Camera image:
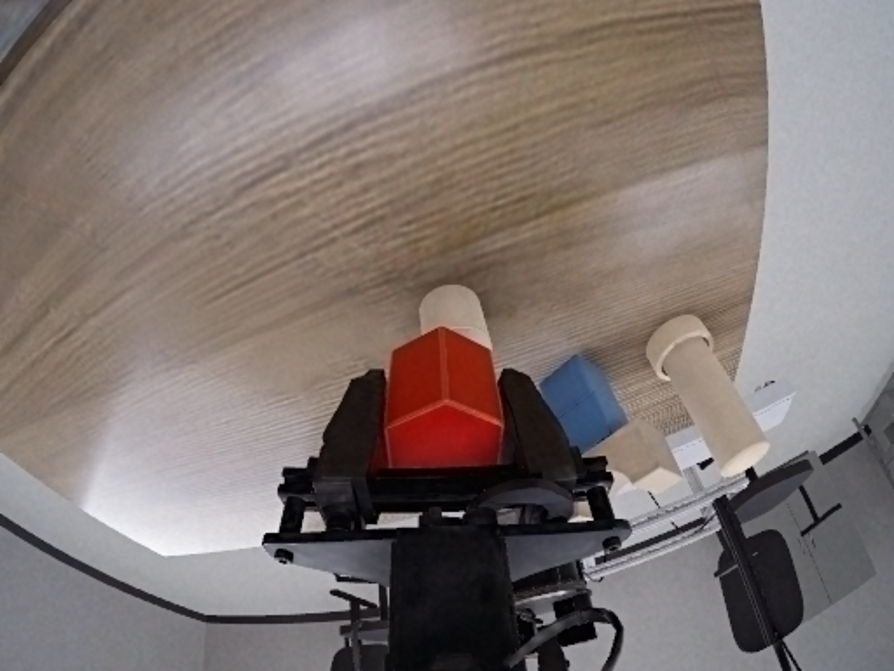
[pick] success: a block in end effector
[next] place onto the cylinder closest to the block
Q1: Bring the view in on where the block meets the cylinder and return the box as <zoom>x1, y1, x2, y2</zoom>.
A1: <zoom>350, 270, 540, 460</zoom>
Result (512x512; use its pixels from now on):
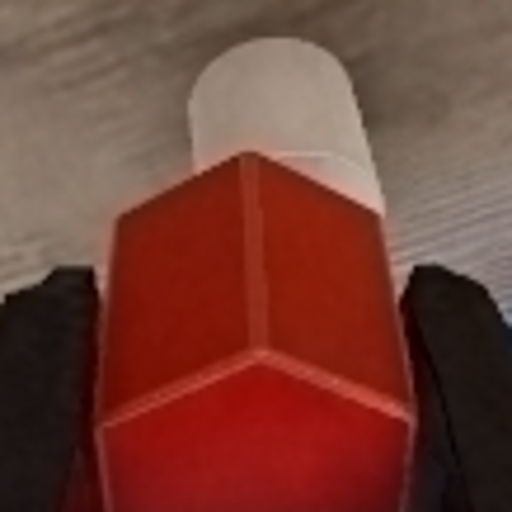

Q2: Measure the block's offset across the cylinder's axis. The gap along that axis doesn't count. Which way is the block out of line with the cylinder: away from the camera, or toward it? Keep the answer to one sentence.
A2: It is out of line toward the camera.

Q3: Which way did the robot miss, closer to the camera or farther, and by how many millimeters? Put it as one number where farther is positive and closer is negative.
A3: -2 mm

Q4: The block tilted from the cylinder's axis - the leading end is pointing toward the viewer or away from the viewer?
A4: away

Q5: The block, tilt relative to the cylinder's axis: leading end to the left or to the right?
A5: right

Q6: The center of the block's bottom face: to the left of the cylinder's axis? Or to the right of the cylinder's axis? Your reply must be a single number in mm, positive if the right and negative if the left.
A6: -8
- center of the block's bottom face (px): (247, 272)
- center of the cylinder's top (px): (294, 224)
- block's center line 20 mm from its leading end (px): (252, 369)
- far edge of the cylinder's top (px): (303, 285)
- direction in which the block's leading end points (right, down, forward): [-0.04, -0.58, 0.81]
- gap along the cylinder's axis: 11 mm
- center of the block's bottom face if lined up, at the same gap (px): (304, 274)
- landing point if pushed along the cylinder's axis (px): (240, 222)
